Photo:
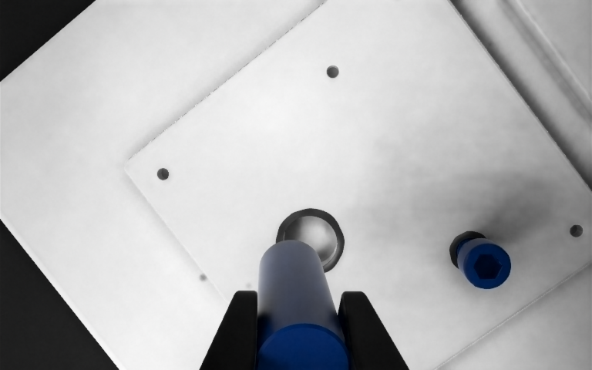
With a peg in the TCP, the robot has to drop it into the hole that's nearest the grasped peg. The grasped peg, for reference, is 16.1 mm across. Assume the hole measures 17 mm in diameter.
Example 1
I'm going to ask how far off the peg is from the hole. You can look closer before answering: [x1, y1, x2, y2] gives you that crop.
[220, 160, 430, 370]
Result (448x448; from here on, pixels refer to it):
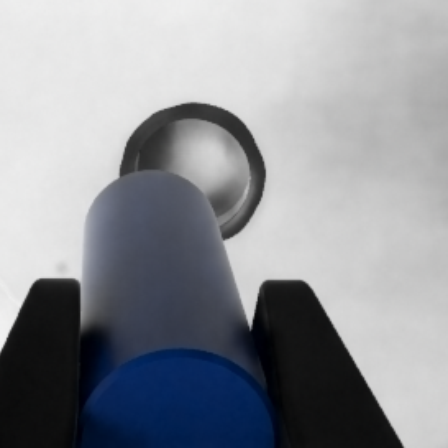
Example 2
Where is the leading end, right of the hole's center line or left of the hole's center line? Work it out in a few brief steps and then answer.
Leading end at [150, 233], hole at [191, 176]
Gap along the axis ≈ 31.4 mm
Pushed straight in, it lands at [167, 179]
Its miss has a component of 24.1 px left
Scale that way ≈ 6.8 px/mm
Offset = 24.1 / 6.8 = 3.5 mm
Answer: left
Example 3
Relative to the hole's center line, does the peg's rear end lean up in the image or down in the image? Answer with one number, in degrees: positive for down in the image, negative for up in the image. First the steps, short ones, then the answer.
Leading end at [150, 233]
30 mm back along its center line: [164, 341]
If it were straight, that would be at [124, 314]
The difference has a component of 27.7 px down in the image
At about 10.38 px/mm, that's 27.7 / 10.38 = 2.7 mm
Its rear end leans asin(2.7 / 30) = 5° that way, so its leading end points up in the image
Answer: +5
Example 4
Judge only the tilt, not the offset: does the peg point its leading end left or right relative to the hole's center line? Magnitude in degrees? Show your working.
Leading end at [150, 233]
30 mm back along its center line: [164, 341]
If it were straight, that would be at [124, 314]
The difference has a component of 39.1 px right
At about 10.59 px/mm, that's 39.1 / 10.59 = 3.7 mm
Its rear end leans asin(3.7 / 30) = 7° that way, so its leading end points left
Answer: 7 degrees left
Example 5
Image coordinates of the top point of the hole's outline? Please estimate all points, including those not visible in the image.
[192, 118]
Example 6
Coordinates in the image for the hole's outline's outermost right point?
[250, 177]
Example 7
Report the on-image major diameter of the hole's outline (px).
117
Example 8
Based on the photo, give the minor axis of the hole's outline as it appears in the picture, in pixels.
114
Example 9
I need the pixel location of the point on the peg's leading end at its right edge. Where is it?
[217, 232]
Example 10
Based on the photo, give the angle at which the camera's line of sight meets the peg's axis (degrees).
20
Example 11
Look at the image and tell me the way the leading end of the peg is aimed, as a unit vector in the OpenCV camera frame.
[-0.05, -0.18, 0.98]
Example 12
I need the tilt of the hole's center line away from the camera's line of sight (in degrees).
12
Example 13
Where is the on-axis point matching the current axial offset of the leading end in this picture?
[180, 229]
